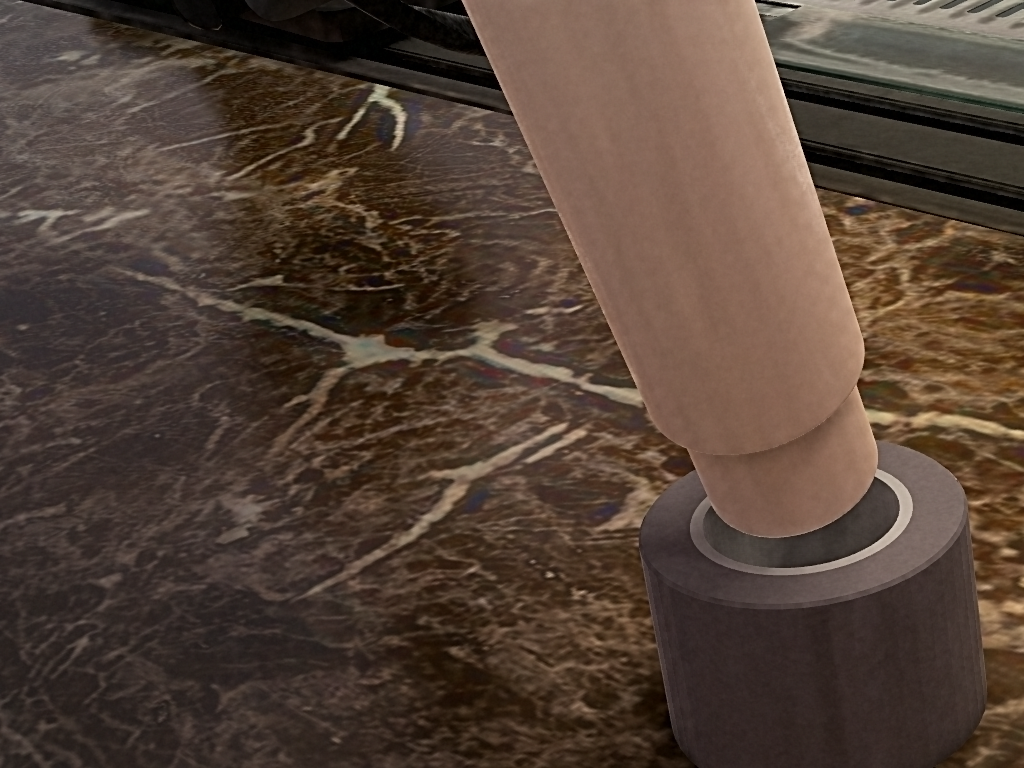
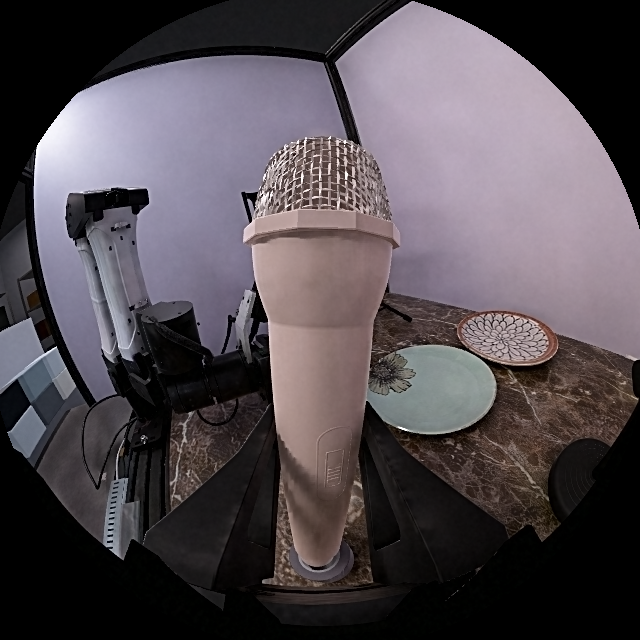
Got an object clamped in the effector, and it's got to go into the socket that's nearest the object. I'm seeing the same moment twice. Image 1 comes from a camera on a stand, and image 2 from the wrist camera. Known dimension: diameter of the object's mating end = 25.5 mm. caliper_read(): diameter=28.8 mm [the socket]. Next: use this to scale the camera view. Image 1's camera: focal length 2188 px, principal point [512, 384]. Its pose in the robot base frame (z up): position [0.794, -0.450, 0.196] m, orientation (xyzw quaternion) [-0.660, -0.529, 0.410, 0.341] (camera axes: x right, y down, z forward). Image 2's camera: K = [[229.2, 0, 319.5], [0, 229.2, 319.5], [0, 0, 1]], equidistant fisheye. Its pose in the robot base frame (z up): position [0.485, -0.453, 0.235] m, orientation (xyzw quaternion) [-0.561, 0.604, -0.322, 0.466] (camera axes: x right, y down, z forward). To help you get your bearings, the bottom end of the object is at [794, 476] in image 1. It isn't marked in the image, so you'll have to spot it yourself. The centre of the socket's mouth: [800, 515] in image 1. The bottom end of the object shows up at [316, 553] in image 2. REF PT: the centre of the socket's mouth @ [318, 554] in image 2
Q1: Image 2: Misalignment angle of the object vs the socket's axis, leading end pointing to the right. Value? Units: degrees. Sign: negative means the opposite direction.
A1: -12.2

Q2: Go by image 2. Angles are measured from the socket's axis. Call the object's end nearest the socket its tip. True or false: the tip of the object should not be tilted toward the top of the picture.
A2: False

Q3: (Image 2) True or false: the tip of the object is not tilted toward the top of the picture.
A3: True

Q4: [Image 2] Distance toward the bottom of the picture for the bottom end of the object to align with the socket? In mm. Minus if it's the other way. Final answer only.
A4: -0.2
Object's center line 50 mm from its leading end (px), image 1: [693, 215]
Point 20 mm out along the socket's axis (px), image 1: [782, 394]
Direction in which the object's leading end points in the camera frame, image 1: [0.34, 0.71, 0.61]
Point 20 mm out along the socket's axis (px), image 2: [312, 550]
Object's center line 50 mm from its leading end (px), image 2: [317, 526]
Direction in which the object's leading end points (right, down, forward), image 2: [-0.01, 0.99, 0.16]
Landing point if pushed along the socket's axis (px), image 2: [318, 554]
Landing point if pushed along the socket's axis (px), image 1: [799, 514]
